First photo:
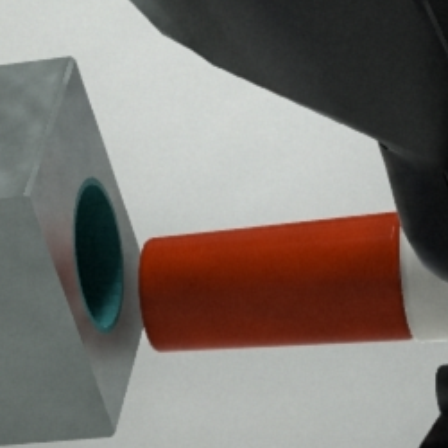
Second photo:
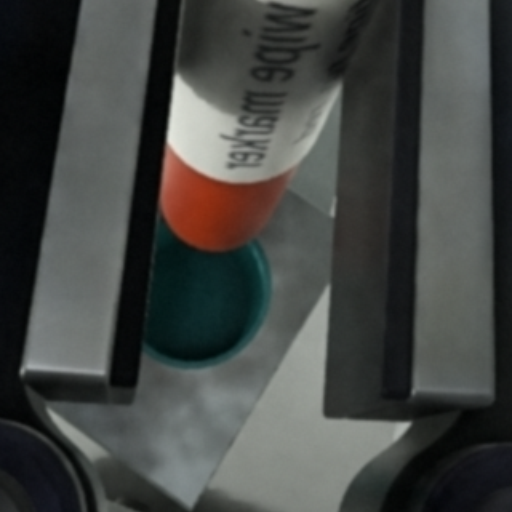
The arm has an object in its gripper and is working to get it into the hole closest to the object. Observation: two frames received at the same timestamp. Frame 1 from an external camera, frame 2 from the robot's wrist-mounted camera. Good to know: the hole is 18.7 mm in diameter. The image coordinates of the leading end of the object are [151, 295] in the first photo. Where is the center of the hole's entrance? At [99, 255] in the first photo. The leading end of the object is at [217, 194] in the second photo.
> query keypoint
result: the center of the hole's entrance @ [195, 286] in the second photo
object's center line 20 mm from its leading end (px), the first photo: [297, 284]
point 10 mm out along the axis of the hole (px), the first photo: [171, 248]
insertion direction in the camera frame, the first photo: [-0.94, 0.10, 0.32]
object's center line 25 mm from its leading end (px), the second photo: [233, 134]
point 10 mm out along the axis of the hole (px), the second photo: [199, 275]
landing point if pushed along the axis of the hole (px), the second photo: [216, 200]
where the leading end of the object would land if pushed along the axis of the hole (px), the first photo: [126, 297]

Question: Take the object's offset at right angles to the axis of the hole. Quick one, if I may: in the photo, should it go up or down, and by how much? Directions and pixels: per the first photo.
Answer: Up, 6.0 mm

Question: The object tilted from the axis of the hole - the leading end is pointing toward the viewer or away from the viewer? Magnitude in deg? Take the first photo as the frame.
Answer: toward, 3°

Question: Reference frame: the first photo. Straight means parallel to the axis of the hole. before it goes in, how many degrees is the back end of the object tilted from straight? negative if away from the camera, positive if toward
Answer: -3°

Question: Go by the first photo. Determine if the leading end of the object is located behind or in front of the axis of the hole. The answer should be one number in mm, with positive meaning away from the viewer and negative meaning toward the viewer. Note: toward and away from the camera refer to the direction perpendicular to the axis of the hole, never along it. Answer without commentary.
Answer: 10.1

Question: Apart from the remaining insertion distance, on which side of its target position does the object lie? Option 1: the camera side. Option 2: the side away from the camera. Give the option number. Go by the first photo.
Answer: 2

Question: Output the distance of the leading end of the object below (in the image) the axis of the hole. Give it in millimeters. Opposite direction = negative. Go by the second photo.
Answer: -11.5

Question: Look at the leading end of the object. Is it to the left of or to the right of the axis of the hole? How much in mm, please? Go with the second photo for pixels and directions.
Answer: right, 2.1 mm

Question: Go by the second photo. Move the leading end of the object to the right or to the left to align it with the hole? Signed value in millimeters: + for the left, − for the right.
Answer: 2.1
